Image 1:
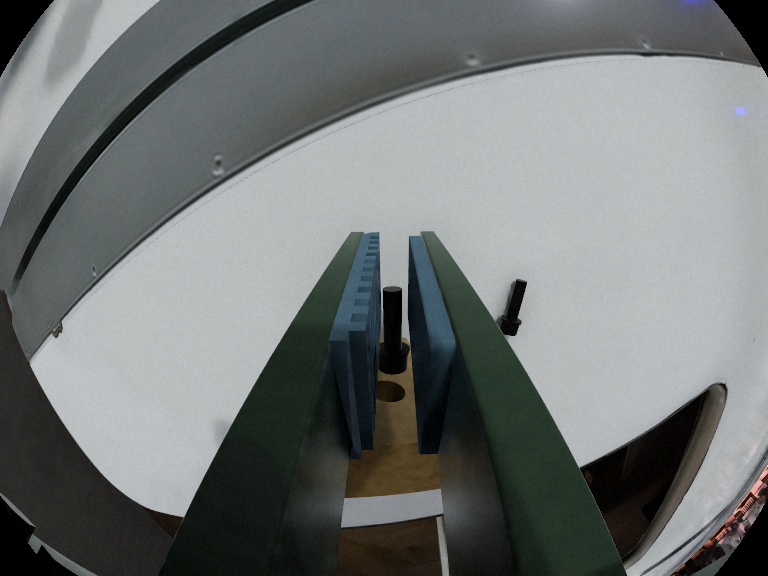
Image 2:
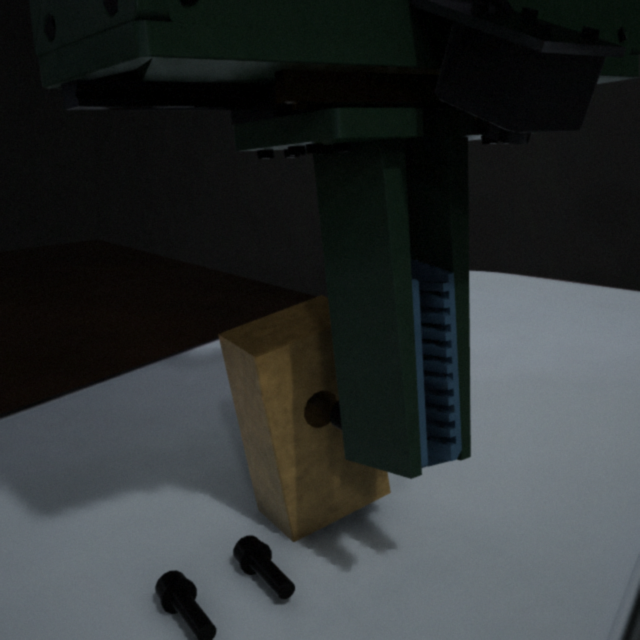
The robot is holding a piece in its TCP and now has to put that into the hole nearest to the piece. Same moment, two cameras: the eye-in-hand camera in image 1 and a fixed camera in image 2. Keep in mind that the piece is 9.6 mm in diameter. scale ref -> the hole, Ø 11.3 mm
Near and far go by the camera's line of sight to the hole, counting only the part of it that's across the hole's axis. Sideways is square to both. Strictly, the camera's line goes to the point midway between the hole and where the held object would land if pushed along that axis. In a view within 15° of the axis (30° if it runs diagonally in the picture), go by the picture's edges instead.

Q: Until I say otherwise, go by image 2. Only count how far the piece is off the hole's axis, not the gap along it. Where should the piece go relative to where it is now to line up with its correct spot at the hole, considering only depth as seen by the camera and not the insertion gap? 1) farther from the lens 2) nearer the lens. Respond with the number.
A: 1

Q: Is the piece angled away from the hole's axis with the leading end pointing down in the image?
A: Yes

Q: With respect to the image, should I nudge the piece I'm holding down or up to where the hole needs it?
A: down

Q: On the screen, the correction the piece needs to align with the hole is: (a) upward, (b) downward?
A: (b) downward

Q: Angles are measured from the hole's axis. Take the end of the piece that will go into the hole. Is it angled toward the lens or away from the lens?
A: Toward the lens

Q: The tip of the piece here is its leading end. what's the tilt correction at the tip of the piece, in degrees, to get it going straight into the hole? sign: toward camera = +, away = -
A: -7°
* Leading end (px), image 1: (392, 366)
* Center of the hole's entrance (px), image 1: (387, 390)
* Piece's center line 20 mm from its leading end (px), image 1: (392, 300)
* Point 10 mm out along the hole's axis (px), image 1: (392, 363)
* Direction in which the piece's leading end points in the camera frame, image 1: [0.01, 0.96, 0.28]
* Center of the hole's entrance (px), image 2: (321, 409)
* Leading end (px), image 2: (341, 413)
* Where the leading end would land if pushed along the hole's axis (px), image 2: (321, 400)
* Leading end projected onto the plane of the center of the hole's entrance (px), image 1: (387, 395)
